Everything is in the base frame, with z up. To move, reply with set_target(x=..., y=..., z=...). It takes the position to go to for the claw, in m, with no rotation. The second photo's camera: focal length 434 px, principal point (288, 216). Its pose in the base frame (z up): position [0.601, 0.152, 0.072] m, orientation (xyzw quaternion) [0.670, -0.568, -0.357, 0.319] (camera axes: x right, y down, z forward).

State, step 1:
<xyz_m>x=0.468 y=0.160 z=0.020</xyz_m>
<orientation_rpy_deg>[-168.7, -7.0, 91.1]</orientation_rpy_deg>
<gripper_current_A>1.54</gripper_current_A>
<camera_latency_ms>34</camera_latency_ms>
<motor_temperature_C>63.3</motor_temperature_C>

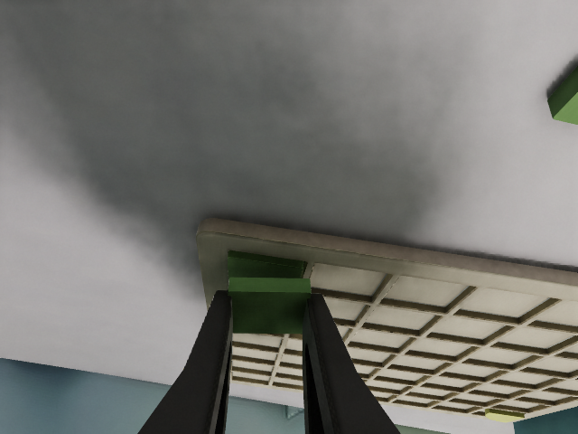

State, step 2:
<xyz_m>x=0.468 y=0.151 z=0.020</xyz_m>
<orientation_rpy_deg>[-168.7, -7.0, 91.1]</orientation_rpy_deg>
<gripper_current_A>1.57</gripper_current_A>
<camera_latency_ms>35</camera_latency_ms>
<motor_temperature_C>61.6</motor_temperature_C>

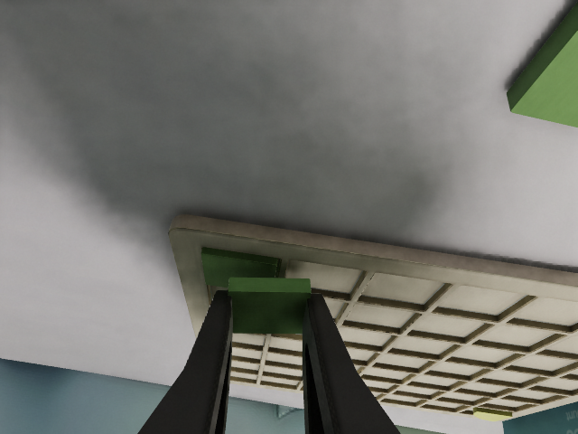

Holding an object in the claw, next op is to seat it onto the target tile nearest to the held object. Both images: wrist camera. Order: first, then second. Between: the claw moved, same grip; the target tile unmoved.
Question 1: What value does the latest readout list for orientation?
[-168.7, -7.0, 91.1]
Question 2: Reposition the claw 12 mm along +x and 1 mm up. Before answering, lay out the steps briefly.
Now at x=0.468 y=0.151 z=0.020
Move by x=0.012 y=0.000 z=0.001
x: 0.468 + 0.012 = 0.480
y: 0.151 + 0.000 = 0.151
z: 0.020 + 0.001 = 0.021
So: set_target(x=0.480, y=0.151, z=0.021)
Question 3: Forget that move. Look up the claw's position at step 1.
x=0.468 y=0.160 z=0.020
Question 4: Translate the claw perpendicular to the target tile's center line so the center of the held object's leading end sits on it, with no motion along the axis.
set_target(x=0.463, y=0.163, z=0.020)
